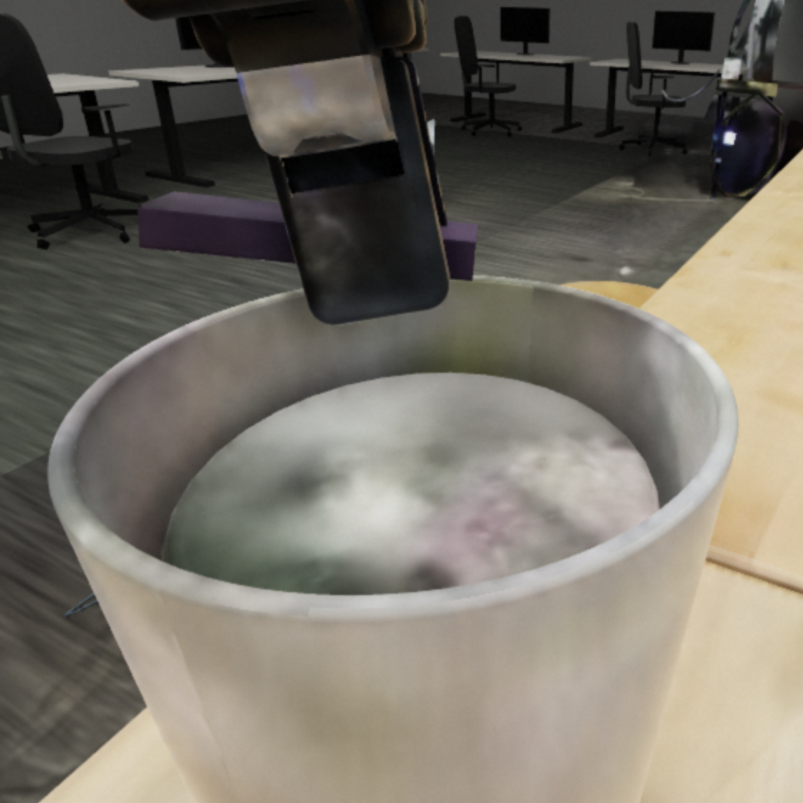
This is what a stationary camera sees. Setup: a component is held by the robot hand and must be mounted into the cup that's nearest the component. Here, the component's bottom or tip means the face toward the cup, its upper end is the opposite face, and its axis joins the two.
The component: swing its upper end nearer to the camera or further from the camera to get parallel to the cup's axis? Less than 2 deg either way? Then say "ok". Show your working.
If it were straight, the component would be seen about 72° from end-on
It's seen about 75° from end-on
Its upper end leans 75 - 72 = 3° further from the camera, so its bottom points nearer to the camera
Answer: Nearer

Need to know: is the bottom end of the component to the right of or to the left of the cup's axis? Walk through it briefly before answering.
Bottom at (319, 255), cup at (420, 377)
Gap along the axis ≈ 15.1 mm
Pushed straight in, it lands at (328, 334)
Its miss has a component of 87.5 px to the left
Scale that way ≈ 5.96 px/mm
Offset = 87.5 / 5.96 = 14.7 mm
Answer: Left

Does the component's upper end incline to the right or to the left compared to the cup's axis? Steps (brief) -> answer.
Bottom at (319, 255)
10 mm back along its center line: (320, 198)
If it were straight, that would be at (313, 199)
The difference has a component of 7.0 px to the right
At about 6.21 px/mm, that's 7.0 / 6.21 = 1.1 mm
Its upper end leans asin(1.1 / 10) = 6° that way, so its bottom points to the left
Answer: Right

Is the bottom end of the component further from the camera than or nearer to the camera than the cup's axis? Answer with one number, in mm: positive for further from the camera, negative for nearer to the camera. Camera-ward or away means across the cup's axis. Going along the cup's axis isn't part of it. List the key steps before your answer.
Bottom at (319, 255), cup at (420, 377)
Gap along the axis ≈ 15.1 mm
Pushed straight in, it lands at (328, 334)
Its miss has a component of 50.9 px further from the camera
Scale that way ≈ 2.54 px/mm
Offset = 50.9 / 2.54 = 20.0 mm
Answer: 20.0
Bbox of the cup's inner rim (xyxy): [81, 277, 717, 601]
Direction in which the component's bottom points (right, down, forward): [-0.12, 0.94, 0.33]
